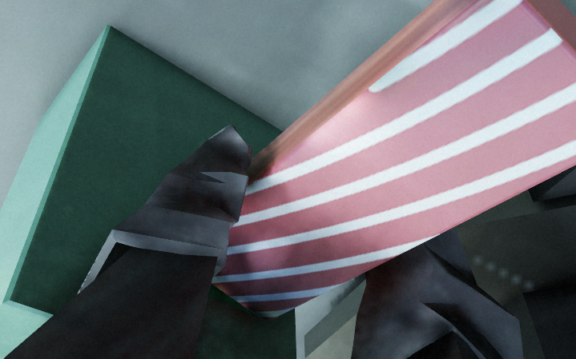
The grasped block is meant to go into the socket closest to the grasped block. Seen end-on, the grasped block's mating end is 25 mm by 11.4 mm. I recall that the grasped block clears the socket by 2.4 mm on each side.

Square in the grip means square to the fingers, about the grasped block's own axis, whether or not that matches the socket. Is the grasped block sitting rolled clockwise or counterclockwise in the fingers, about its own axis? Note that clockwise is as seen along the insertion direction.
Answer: clockwise

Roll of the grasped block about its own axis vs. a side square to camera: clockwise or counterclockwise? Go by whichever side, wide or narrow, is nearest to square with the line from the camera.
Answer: counterclockwise

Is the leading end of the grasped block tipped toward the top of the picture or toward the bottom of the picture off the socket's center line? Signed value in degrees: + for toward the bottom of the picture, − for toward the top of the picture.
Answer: -2

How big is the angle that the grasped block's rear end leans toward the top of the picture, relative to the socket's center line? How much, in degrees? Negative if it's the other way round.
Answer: -2

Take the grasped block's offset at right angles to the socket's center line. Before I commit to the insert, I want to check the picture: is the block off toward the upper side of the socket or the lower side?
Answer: It's off toward the lower side in the picture.

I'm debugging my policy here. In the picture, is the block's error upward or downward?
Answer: Downward

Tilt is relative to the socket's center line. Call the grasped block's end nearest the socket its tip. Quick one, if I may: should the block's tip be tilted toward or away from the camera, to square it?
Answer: Toward

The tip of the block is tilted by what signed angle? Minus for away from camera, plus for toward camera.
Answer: -8°

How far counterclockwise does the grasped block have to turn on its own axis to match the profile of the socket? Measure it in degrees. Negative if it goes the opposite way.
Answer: 16

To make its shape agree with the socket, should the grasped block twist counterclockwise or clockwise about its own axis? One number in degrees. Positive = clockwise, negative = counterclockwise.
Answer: -16
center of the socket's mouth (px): (213, 263)
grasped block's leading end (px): (228, 267)
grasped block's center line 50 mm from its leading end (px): (409, 144)
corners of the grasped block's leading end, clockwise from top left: (189, 211), (282, 279), (266, 323), (165, 253)
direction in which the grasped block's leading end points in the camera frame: [-0.59, 0.47, 0.66]
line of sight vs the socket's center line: 46 degrees
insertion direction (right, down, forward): [-0.65, 0.54, 0.54]
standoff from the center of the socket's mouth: 3 mm
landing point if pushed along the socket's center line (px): (220, 273)
